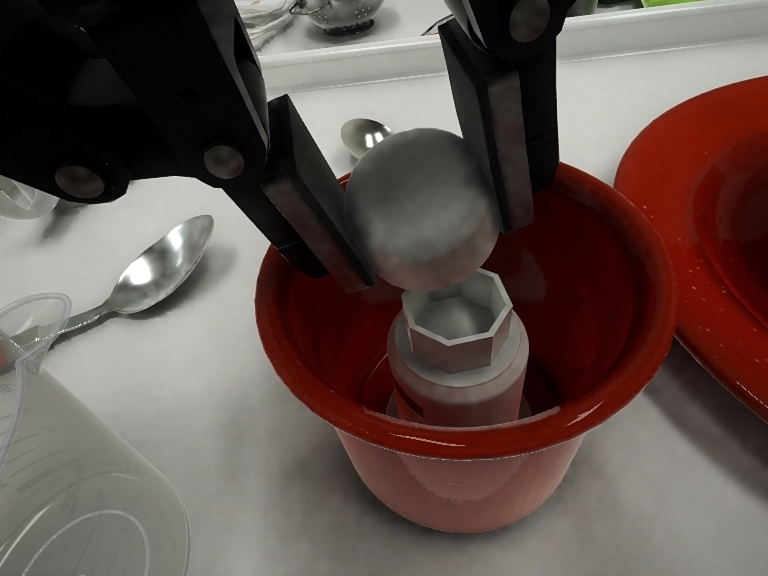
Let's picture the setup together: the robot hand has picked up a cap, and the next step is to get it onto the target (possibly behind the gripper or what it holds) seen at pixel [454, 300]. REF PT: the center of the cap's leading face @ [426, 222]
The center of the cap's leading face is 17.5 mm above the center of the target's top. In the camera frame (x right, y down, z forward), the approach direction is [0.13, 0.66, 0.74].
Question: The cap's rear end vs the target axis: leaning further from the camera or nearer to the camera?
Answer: Nearer
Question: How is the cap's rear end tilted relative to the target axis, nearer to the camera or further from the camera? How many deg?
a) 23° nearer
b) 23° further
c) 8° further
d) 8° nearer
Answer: a
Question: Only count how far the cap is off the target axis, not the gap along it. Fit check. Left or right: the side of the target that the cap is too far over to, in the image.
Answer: Left
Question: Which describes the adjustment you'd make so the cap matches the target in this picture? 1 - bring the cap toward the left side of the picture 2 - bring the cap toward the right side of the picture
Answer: 2
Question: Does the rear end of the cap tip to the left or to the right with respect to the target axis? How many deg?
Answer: 8° left
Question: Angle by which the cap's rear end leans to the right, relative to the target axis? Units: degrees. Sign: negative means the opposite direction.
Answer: -8
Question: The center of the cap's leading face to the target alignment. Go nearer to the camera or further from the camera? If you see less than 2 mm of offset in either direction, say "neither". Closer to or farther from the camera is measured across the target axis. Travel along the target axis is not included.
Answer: Nearer
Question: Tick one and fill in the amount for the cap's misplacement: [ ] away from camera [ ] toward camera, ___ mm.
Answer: Away from camera, 8 mm
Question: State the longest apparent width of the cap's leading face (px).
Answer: 144
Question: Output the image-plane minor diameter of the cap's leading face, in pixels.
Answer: 127
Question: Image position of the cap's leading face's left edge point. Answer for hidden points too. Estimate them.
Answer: [359, 231]
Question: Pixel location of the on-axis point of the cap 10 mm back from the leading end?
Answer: [417, 201]
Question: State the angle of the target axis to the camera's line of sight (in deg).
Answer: 40
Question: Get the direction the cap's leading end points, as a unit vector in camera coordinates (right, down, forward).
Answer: [0.27, 0.30, 0.91]
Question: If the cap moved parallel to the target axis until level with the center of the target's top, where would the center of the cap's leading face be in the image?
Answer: [430, 275]
